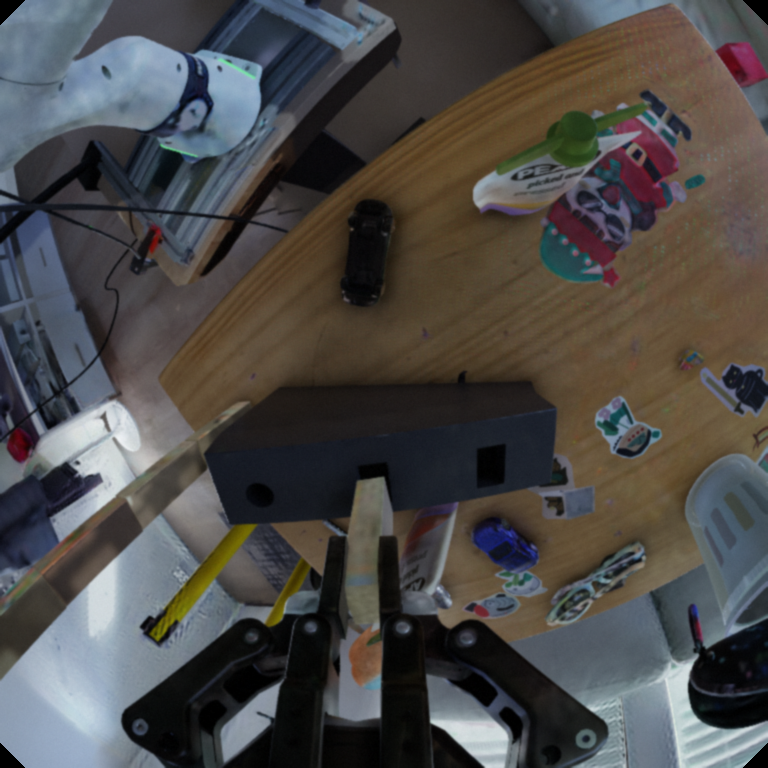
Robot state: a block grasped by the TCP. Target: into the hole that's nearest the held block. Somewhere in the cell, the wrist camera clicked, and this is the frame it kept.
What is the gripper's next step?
Swing the block's back end 5 degrees right, pivoting on its leading end. Roll it 5 degrees clockwise, as seen from its back end. Then push it straight in.

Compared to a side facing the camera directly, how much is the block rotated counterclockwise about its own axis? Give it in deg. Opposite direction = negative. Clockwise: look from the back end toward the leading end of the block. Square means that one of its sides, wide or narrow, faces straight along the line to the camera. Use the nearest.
17

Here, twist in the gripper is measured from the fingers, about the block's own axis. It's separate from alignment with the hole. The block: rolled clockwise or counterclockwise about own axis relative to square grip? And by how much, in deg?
10 degrees counterclockwise

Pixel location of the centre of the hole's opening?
[374, 484]

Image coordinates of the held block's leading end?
[375, 497]

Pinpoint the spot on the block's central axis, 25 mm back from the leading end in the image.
[372, 525]

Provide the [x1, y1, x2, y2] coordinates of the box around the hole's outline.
[355, 462, 392, 505]

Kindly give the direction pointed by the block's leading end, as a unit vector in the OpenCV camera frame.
[0.03, -0.29, 0.96]

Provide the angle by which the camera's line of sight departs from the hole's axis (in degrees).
33

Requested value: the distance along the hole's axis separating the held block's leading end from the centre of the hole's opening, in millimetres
12.6

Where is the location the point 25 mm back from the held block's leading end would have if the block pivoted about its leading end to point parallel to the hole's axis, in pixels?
[377, 525]

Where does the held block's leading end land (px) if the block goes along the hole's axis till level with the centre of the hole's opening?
[374, 484]
